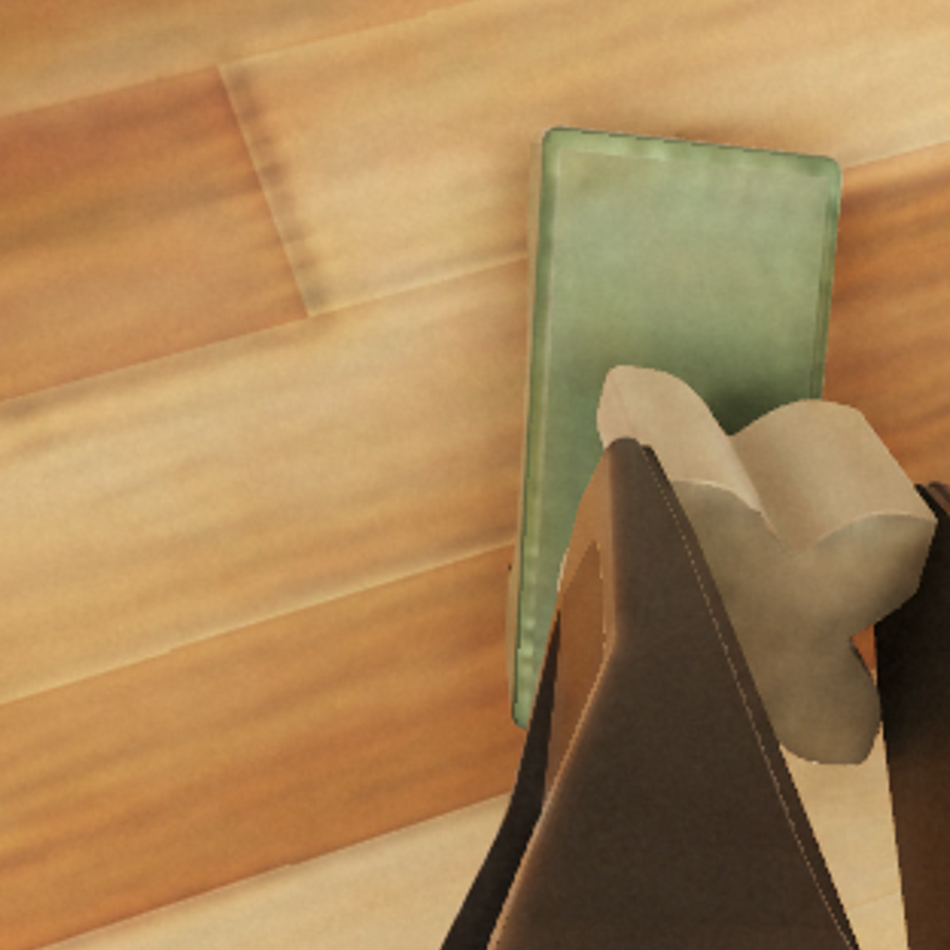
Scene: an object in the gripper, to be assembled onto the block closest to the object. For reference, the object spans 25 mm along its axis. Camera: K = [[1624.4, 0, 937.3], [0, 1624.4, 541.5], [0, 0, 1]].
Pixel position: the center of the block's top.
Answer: (677, 450)
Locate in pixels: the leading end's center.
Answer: (709, 503)
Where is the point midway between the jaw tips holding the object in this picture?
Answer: (755, 487)
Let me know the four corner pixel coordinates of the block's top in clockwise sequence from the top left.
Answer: (544, 125), (847, 159), (793, 735), (511, 734)
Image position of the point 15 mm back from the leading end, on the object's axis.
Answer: (742, 576)
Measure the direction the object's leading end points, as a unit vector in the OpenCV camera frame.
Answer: [-0.31, -0.43, 0.85]
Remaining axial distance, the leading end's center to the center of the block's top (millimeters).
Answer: Hard to tell when looking along the axis: roughly 1 to 19 mm. A side view would settle it.
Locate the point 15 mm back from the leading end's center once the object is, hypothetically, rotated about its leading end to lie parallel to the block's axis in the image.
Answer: (735, 541)
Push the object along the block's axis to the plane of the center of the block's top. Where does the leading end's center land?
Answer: (687, 470)
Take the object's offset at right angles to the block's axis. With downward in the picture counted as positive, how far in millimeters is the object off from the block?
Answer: +2.1 mm
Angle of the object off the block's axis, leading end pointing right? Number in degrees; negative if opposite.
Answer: -2
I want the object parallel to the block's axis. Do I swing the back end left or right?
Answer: Left
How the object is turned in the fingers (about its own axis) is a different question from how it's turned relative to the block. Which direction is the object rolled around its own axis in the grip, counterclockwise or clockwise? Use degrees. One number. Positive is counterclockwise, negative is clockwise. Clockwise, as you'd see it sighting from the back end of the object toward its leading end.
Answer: -1
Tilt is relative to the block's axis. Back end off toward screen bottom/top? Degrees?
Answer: Toward screen bottom, 12°
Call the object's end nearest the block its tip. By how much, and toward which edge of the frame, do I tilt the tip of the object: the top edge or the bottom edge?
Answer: 12° toward the bottom edge
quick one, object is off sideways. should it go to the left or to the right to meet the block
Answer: to the left
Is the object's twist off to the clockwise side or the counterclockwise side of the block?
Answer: clockwise
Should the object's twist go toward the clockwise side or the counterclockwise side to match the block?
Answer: counterclockwise
